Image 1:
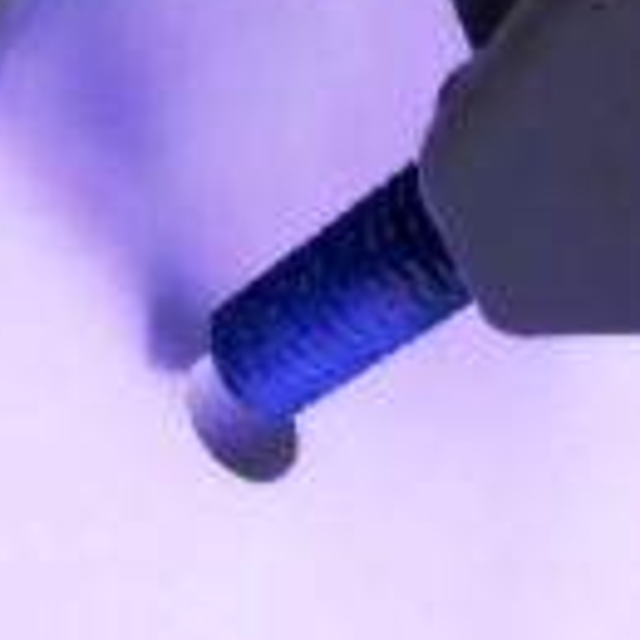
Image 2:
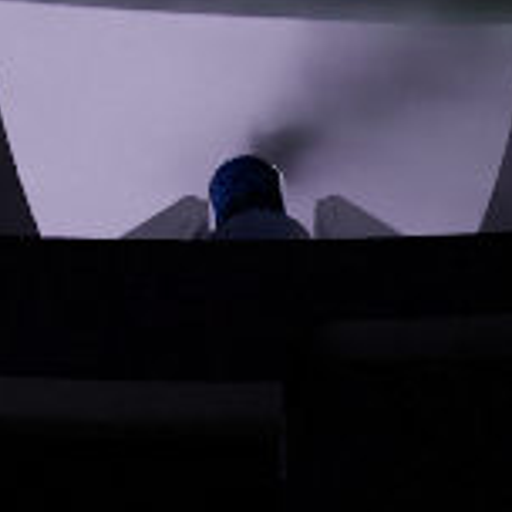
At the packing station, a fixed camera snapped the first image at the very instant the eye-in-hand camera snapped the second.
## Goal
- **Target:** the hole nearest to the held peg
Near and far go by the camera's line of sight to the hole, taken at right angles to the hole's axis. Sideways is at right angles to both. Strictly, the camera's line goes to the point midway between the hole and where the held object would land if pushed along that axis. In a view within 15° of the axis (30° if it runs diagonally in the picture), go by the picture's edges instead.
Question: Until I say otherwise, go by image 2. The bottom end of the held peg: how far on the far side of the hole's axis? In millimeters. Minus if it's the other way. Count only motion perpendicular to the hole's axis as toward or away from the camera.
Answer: -3.3

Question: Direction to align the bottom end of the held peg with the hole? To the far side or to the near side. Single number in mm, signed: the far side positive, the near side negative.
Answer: 3.3

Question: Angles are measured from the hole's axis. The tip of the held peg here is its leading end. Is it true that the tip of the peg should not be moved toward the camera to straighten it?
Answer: Yes

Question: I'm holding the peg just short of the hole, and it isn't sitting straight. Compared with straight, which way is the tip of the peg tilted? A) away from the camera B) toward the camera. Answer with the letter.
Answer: B
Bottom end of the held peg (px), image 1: (254, 362)
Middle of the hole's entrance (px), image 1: (244, 416)
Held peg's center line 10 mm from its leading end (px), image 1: (374, 280)
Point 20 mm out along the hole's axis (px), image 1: (474, 253)
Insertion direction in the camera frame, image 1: [-0.65, 0.38, 0.65]
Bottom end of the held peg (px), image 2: (244, 183)
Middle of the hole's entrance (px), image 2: (247, 191)
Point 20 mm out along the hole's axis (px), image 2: (259, 259)
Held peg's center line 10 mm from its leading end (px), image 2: (251, 219)
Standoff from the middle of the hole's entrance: 5.2 mm
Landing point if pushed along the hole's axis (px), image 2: (241, 167)
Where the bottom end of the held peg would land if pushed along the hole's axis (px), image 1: (203, 401)

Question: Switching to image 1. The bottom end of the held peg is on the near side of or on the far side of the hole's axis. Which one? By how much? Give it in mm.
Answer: Near side, 2.3 mm
